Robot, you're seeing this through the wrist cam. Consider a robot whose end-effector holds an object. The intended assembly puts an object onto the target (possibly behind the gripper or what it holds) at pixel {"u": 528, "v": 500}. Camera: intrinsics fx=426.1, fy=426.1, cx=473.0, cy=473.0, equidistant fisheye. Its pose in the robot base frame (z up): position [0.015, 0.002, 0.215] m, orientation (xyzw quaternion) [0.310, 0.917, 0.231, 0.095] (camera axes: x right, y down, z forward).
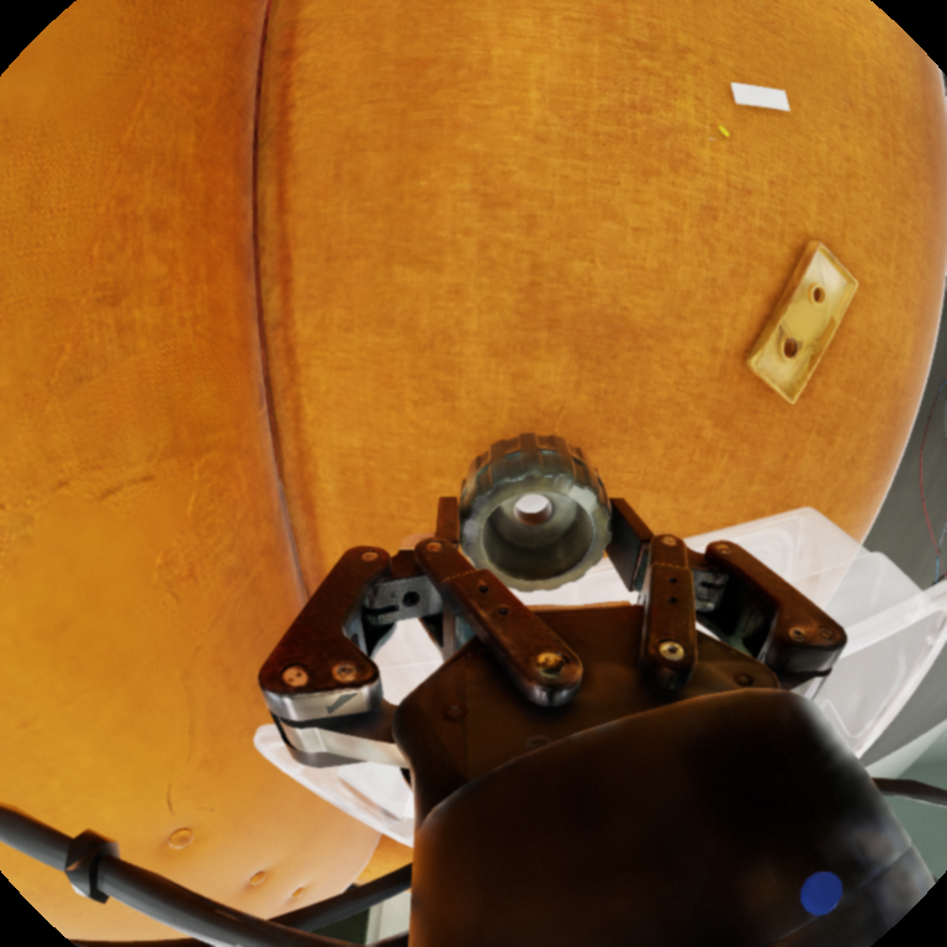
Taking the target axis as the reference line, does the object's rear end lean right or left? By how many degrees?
1° left
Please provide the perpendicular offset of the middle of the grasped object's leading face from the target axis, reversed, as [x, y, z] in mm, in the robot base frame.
[6.2, 8.9, 0.0]
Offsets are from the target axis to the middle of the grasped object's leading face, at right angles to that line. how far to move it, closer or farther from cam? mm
farther, 11 mm
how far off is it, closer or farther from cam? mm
closer, 11 mm
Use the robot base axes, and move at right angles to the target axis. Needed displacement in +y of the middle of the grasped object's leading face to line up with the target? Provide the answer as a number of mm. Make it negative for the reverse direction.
9
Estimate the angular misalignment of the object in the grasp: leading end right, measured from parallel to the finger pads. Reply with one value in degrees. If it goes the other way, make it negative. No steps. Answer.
4
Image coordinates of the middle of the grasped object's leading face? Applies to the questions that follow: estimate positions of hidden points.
[531, 497]
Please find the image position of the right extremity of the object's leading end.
[601, 486]
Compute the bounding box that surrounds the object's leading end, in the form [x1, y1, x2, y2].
[460, 431, 600, 552]
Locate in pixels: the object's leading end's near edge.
[521, 432]
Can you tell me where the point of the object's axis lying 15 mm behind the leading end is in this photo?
[534, 517]
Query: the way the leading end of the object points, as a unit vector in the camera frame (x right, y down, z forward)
[0.04, -0.48, 0.87]
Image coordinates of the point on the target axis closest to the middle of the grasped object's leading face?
[530, 518]
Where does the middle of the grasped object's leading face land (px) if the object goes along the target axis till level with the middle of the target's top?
[528, 480]
